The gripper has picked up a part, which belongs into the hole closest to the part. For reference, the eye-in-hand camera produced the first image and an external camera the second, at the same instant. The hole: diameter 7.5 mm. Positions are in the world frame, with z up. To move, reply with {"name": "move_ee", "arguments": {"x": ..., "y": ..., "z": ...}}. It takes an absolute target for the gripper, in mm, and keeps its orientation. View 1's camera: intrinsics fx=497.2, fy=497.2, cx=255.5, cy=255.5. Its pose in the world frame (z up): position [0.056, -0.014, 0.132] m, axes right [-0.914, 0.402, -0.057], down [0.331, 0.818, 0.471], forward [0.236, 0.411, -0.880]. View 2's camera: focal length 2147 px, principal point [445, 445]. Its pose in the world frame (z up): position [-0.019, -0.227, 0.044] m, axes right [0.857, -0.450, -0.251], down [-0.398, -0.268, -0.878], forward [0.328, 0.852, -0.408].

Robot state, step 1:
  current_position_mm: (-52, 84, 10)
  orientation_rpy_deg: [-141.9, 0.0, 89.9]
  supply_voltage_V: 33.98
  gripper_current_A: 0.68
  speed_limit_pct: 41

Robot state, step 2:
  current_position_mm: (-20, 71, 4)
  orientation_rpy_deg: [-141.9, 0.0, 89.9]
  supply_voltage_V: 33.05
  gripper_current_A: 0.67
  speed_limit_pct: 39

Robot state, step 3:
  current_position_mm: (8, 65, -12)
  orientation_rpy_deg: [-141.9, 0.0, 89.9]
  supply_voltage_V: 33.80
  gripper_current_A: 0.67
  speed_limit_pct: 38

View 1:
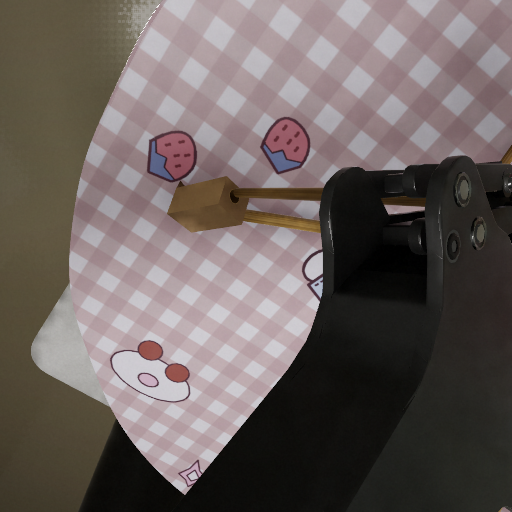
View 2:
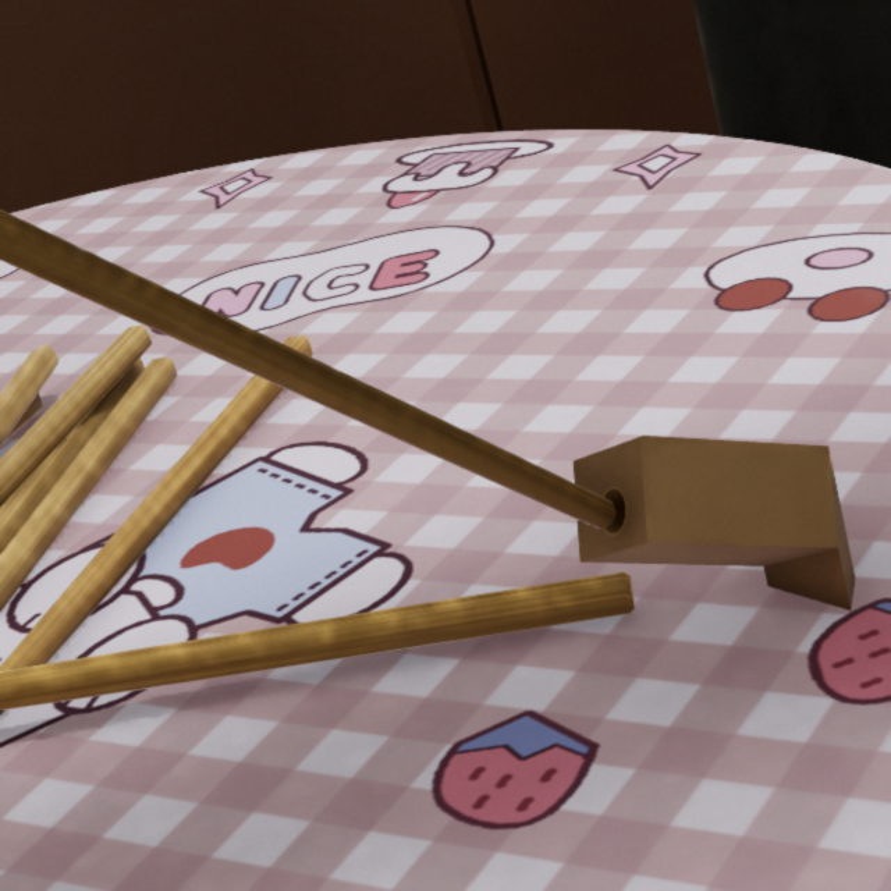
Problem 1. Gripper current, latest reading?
0.67 A
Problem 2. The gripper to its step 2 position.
{"name": "move_ee", "arguments": {"x": -20, "y": 71, "z": 4}}
